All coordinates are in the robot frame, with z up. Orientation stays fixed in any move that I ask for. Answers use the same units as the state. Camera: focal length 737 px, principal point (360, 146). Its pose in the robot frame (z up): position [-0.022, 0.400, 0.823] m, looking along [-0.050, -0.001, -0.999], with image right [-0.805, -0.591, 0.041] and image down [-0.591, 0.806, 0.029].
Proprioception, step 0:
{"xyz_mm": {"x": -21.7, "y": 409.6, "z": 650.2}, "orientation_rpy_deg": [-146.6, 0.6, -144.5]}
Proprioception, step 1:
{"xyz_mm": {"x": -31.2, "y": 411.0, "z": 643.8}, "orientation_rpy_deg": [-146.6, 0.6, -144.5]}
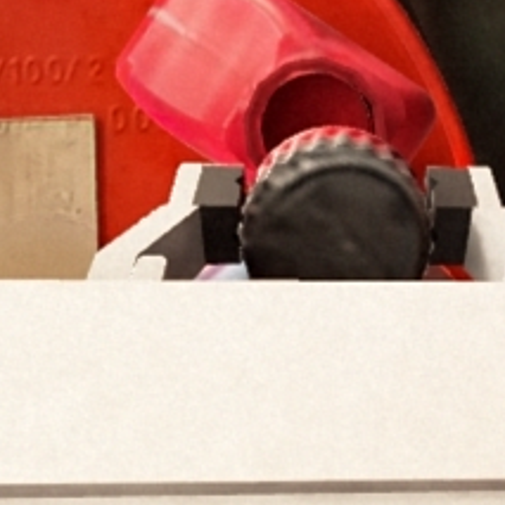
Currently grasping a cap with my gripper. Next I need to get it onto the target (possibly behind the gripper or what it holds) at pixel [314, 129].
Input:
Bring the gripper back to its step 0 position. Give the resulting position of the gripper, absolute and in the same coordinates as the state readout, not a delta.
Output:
{"x": -21.7, "y": 409.6, "z": 650.2}
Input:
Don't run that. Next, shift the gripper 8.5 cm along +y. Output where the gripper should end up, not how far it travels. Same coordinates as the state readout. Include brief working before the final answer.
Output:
Now at {"x": -31.2, "y": 411.0, "z": 643.8}
Move by {"x": 0.0, "y": 85.0, "z": 0.0}
x: -31.2 + 0.0 = -31.2
y: 411.0 + 85.0 = 496.0
z: 643.8 + 0.0 = 643.8
Answer: {"x": -31.2, "y": 496.0, "z": 643.8}
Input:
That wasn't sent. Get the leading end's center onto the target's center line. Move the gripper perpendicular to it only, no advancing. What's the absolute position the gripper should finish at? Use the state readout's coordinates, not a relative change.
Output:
{"x": -14.0, "y": 396.9, "z": 643.8}
